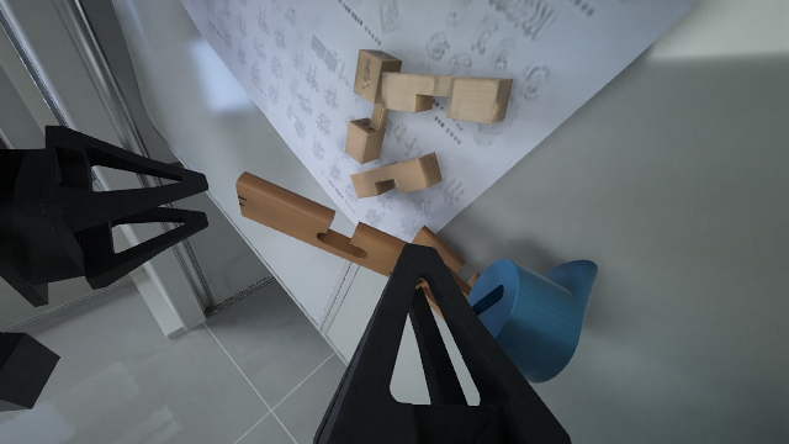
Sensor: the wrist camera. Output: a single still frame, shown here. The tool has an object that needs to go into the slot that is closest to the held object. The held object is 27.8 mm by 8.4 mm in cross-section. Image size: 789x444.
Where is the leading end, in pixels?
(427, 273)

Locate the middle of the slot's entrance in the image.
(485, 302)

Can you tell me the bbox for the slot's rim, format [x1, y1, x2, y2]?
[469, 284, 503, 319]

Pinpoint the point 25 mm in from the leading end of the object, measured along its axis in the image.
(380, 253)

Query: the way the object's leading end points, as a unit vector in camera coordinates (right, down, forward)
[0.91, 0.40, 0.11]

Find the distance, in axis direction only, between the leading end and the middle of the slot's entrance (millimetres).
32

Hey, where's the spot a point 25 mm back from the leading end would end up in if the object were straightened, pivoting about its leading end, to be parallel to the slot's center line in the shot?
(381, 250)

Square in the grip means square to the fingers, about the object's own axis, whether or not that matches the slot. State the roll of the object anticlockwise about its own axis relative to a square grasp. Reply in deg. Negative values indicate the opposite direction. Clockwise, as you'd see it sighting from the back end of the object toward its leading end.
-2

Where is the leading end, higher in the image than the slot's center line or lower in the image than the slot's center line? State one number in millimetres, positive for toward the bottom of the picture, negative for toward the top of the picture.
0

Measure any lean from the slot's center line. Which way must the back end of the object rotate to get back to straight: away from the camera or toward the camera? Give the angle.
Away from the camera, 4°

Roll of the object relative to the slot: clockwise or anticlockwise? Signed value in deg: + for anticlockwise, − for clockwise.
-8

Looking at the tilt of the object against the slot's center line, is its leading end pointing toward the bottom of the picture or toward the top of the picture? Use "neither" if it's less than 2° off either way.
up
